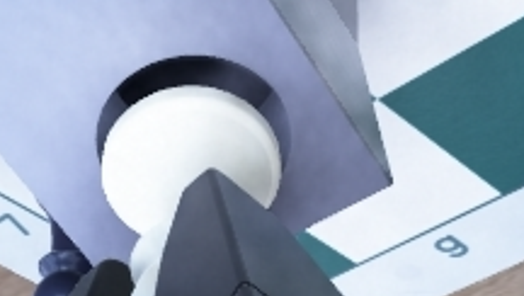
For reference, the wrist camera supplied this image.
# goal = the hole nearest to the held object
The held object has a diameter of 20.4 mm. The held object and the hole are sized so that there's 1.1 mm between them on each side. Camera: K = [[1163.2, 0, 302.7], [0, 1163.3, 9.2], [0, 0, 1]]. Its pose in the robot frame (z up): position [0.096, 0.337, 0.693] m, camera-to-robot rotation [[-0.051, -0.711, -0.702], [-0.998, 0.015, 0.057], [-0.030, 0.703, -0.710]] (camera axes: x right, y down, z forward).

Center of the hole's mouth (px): (194, 140)
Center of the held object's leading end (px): (192, 158)
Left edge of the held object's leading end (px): (103, 158)
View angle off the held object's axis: 33 deg
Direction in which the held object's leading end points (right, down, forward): [-0.08, -0.44, 0.90]
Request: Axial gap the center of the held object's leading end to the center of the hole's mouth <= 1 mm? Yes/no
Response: Yes
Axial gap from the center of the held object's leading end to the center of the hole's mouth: 0.1 mm
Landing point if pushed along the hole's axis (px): (192, 157)
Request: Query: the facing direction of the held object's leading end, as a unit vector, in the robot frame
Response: [-0.32, 0.13, -0.94]
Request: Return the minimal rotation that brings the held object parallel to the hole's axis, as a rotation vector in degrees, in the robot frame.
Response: [0, 0, 0]
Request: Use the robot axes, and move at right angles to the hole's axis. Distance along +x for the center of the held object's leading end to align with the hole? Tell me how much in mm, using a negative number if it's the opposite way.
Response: 2.2
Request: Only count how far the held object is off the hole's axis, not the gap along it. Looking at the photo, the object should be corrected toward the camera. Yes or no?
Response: Yes
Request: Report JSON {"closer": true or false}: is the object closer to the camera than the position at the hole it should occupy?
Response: {"closer": false}
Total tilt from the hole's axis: 0 deg
